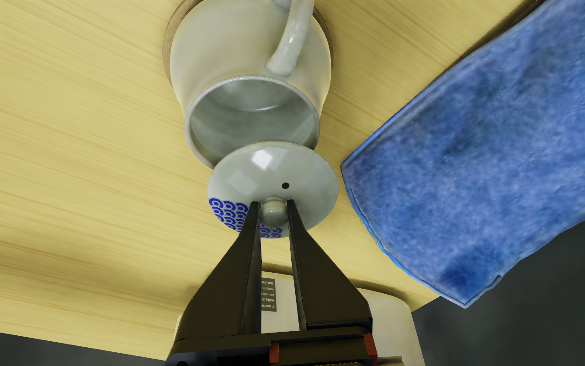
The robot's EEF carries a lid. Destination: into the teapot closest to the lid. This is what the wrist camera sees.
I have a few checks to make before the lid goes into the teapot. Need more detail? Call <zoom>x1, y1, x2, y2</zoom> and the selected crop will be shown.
<zoom>150, 10, 390, 250</zoom>
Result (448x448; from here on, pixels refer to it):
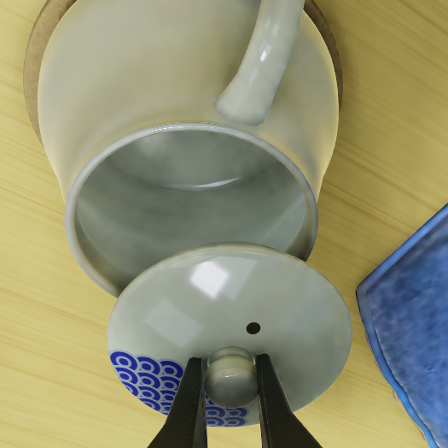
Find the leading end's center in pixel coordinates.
(229, 316)
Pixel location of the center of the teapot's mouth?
(193, 231)
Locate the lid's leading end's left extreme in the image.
(133, 319)
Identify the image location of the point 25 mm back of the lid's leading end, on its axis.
(232, 383)
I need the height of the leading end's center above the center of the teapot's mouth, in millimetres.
3.7 mm
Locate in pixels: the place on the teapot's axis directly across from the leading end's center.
(193, 241)
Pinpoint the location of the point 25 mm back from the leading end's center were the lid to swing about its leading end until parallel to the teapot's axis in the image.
(233, 390)
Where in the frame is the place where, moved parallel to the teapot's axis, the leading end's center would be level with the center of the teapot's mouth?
(228, 306)
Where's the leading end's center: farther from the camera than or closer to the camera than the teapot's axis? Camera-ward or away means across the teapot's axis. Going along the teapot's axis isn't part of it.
Farther
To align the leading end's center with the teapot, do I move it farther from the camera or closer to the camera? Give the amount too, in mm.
Closer, 27.2 mm
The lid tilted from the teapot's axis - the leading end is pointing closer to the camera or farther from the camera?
Farther
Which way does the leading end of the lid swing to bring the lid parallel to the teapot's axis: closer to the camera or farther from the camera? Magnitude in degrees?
Closer, 6°
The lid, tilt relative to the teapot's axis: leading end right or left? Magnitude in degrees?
Right, 1°
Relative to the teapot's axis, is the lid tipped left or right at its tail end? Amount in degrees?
Left, 1°
